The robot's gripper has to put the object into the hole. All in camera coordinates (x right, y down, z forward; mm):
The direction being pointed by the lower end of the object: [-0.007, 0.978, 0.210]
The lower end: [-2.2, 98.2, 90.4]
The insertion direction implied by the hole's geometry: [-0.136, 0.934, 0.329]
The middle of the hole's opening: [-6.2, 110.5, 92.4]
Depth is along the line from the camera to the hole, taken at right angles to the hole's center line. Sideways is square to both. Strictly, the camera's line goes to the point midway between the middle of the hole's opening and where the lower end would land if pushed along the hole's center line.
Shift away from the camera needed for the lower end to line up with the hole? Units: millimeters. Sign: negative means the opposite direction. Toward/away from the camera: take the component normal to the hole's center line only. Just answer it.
-2.7
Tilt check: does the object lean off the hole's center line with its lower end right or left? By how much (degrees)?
Right, 8.9°
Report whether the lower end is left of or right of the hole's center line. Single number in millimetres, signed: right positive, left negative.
+1.6
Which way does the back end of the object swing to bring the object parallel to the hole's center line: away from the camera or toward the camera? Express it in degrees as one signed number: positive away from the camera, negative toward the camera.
-5.3
